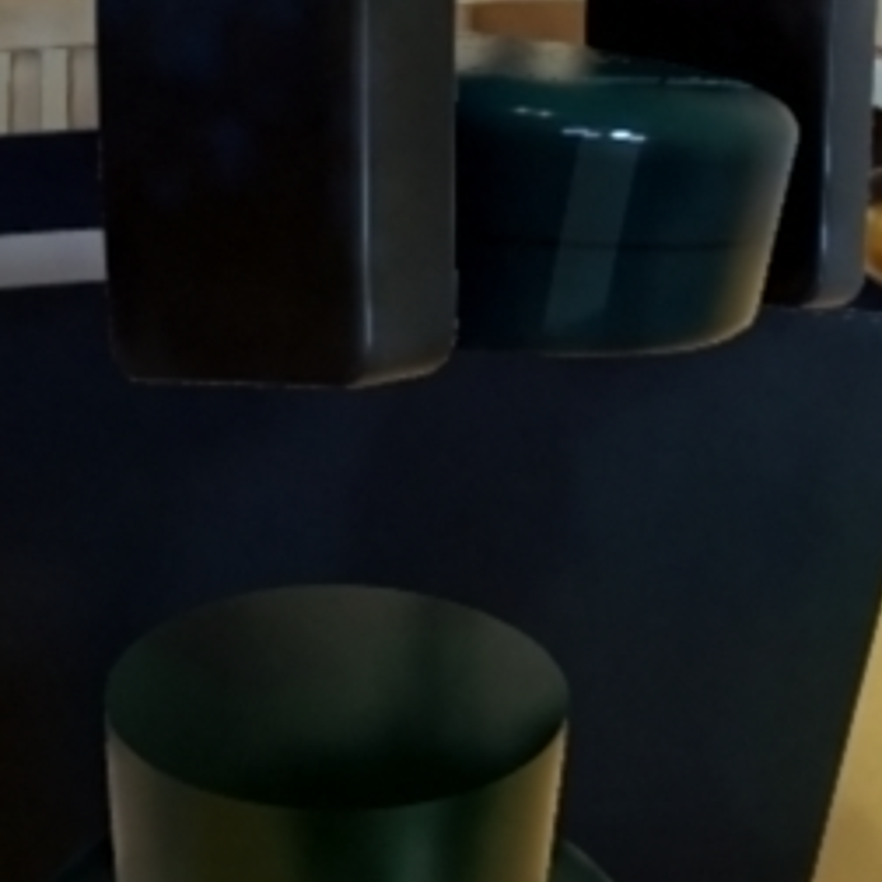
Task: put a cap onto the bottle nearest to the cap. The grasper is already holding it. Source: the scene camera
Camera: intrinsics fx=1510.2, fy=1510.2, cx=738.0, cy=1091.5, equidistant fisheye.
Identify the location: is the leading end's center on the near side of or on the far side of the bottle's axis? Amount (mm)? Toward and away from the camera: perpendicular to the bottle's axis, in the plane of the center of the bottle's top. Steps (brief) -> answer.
Leading end at [466, 276], bottle at [337, 682]
Gap along the axis ≈ 24.0 mm
Pushed straight on, it lands at [434, 588]
Its miss has a component of 97.9 px to the far side
Scale that way ≈ 6.32 px/mm
Offset = 97.9 / 6.32 = 15.5 mm
Answer: far side, 15.5 mm
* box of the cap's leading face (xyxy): [174, 219, 753, 359]
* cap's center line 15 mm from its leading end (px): [497, 65]
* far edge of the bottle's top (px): [349, 584]
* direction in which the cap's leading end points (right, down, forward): [-0.19, 0.72, 0.67]
